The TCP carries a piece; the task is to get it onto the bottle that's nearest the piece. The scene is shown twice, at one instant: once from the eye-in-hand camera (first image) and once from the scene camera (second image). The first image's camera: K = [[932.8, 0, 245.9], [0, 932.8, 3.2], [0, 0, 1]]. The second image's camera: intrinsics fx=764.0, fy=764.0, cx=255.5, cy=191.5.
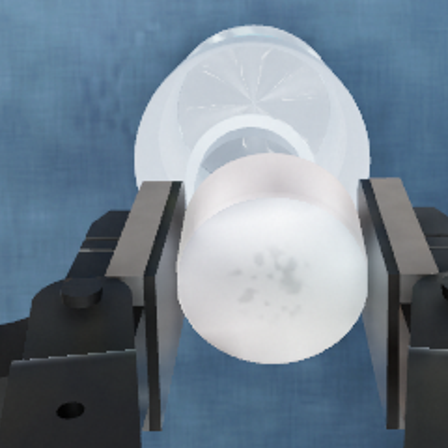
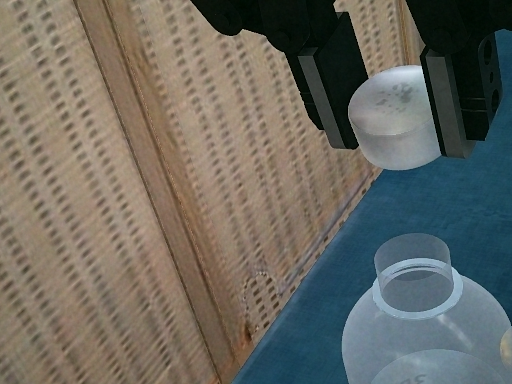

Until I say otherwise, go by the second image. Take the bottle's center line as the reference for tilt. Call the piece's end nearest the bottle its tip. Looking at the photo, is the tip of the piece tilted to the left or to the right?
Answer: To the right.

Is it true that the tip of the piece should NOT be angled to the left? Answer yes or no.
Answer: no

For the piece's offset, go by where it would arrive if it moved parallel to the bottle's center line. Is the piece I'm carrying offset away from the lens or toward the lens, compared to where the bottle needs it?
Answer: It's offset away from the lens.

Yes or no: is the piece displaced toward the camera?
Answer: No

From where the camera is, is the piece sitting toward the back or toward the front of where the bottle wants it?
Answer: back

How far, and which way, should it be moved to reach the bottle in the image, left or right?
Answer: 5 mm left

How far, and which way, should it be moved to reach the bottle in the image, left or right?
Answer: 5 mm left

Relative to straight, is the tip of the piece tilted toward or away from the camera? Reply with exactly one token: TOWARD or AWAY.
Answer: AWAY
